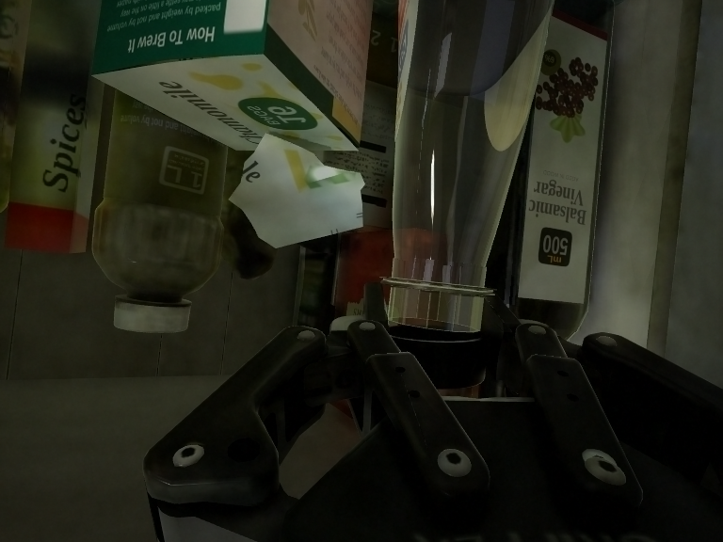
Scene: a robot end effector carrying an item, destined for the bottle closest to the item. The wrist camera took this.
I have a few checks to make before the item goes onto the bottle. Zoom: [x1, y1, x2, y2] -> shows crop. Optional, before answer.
[330, 270, 520, 460]
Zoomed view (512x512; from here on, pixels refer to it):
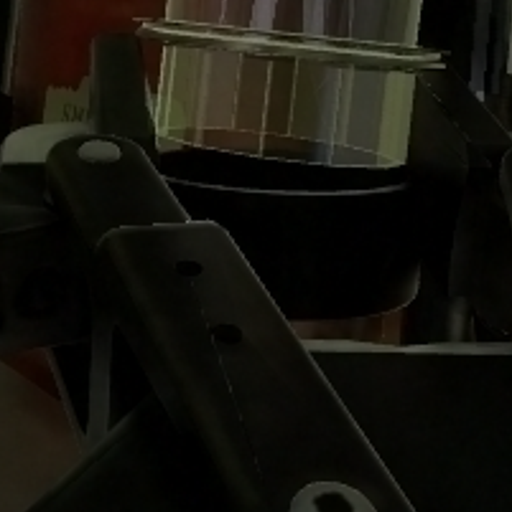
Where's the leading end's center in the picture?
(274, 167)
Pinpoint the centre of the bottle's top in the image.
(275, 145)
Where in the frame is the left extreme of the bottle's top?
(152, 129)
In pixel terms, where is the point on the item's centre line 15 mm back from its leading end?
(271, 273)
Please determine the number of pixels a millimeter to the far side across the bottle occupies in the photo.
0.7
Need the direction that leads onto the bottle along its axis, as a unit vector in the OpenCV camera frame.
[0.11, -0.99, 0.01]
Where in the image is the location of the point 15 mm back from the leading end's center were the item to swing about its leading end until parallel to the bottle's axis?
(262, 273)
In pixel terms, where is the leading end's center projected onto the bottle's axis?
(272, 166)
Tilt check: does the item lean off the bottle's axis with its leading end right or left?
Left
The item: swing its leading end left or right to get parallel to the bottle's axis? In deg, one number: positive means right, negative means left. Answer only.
5
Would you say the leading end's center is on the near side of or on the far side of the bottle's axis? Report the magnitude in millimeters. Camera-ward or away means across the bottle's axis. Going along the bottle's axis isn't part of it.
Hard to tell from this view: probably between 7.0 mm to the near side and 8.0 mm to the far side. I'd look again from closer, or from another side.
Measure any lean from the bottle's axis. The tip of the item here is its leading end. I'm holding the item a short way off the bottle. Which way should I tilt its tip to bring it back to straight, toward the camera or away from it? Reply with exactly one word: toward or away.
away
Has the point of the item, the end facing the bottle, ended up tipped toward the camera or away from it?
Toward the camera
